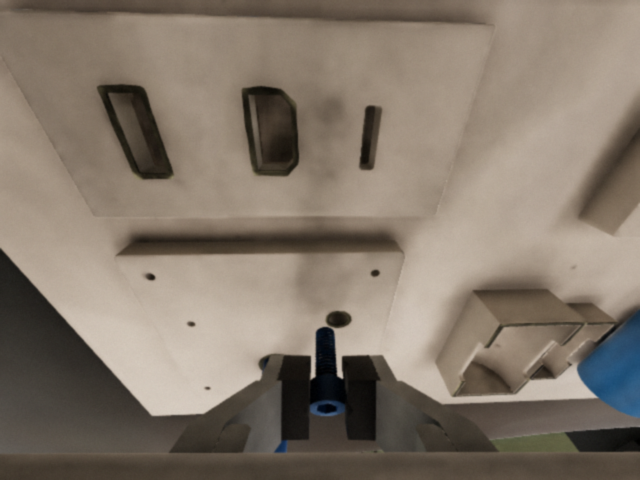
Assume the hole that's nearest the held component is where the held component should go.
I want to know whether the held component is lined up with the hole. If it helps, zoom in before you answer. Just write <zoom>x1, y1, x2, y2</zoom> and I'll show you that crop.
<zoom>240, 260, 410, 430</zoom>
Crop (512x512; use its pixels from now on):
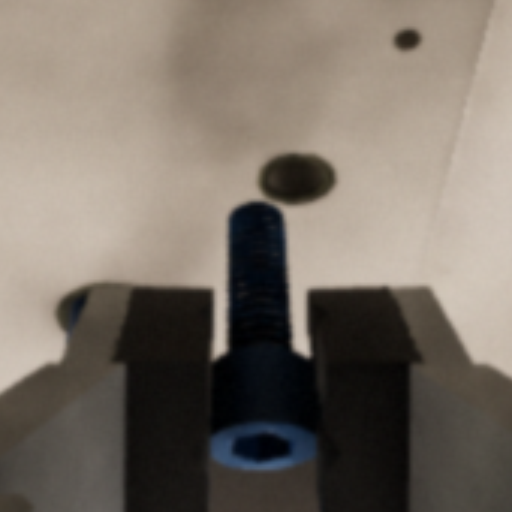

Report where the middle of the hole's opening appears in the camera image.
(296, 180)

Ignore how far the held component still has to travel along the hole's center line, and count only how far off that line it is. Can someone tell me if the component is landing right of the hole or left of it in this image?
It's landing left of it.

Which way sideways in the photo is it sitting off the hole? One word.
left

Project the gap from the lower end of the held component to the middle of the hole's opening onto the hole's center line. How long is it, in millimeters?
9 mm

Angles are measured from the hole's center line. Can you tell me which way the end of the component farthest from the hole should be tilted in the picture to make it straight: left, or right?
Right

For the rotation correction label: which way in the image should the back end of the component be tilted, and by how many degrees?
Right, 1.8°

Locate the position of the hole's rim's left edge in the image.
(268, 182)

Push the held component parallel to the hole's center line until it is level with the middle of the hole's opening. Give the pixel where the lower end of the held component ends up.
(252, 165)

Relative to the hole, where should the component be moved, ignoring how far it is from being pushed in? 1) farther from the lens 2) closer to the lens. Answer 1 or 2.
1

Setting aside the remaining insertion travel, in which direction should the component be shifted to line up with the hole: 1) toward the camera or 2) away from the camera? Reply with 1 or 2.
2

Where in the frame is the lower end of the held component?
(256, 219)

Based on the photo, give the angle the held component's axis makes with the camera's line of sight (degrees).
56.2 deg
